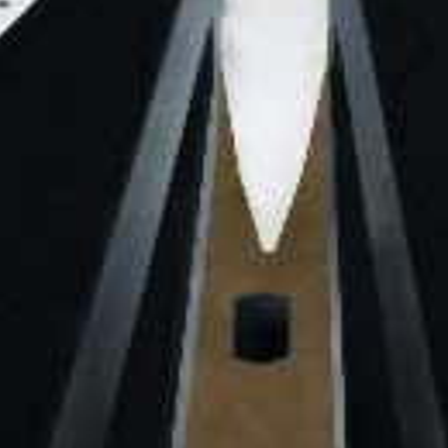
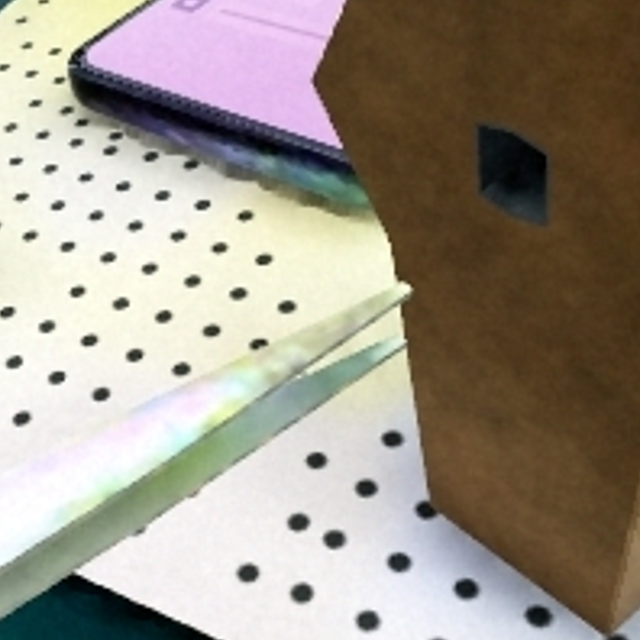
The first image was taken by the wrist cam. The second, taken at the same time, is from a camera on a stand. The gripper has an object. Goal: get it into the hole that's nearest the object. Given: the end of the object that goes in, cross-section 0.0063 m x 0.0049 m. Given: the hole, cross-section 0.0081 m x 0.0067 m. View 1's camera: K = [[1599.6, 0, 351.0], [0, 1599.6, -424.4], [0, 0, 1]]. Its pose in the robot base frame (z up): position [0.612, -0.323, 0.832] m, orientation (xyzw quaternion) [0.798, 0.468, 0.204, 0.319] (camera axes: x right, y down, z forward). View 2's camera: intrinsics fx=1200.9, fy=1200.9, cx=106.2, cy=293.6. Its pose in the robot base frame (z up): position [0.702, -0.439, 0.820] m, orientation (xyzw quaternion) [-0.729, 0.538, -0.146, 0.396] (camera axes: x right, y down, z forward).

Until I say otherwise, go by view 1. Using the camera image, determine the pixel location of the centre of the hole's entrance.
(261,327)

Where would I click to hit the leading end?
(269,222)

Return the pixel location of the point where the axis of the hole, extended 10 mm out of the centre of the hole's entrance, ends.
(263,294)

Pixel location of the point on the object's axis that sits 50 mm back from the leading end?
(274,82)

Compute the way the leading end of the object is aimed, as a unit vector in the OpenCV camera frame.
[-0.05, 0.59, 0.81]

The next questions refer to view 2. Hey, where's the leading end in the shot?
(404,314)

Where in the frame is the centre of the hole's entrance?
(511,174)

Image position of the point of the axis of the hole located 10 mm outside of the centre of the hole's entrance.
(425,234)

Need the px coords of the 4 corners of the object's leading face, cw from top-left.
(401,280), (414,288), (408,348), (395,339)

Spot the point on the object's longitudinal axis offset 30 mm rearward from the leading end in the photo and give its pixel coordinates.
(110,479)

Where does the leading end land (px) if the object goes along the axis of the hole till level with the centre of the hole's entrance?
(505,241)

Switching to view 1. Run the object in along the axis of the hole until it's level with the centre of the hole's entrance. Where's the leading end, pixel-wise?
(267,264)

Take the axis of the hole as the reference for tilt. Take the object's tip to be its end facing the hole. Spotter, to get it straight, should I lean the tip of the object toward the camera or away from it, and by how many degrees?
Toward the camera, 9°

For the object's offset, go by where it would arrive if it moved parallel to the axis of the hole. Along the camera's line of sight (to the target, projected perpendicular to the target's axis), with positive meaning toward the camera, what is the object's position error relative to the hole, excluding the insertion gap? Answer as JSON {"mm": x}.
{"mm": -7.6}

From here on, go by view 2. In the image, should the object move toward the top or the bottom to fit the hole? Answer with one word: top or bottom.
top

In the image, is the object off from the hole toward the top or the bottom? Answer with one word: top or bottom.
bottom
